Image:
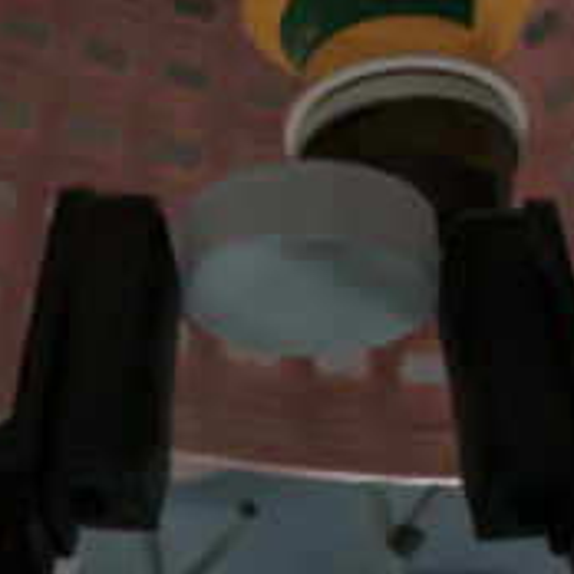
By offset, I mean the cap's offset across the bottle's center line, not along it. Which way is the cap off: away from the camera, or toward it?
toward

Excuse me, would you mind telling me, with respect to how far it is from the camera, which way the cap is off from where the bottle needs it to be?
Too near the camera

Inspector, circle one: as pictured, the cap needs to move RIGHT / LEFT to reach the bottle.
Right

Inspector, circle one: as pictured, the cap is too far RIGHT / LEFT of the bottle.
Left

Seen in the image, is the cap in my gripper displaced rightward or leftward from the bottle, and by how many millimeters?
Leftward, 17 mm
